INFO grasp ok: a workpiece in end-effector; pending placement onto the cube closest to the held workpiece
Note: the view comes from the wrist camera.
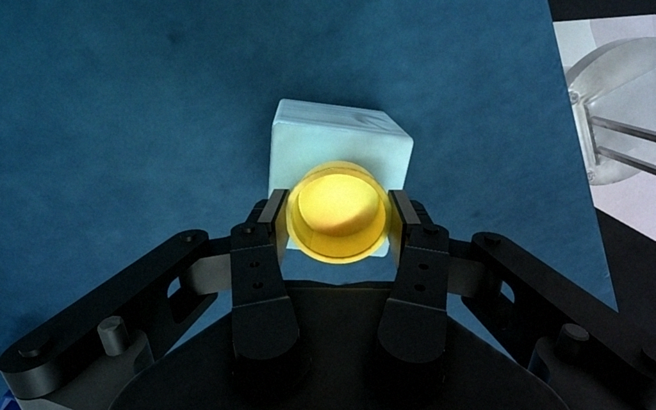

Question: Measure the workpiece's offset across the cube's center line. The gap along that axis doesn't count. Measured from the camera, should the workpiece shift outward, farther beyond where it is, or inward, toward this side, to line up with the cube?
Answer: Outward

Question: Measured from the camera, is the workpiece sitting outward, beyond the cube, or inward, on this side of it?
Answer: Inward

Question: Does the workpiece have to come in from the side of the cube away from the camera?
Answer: No

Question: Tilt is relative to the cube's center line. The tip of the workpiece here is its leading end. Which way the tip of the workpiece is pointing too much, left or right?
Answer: It points too much to the right.
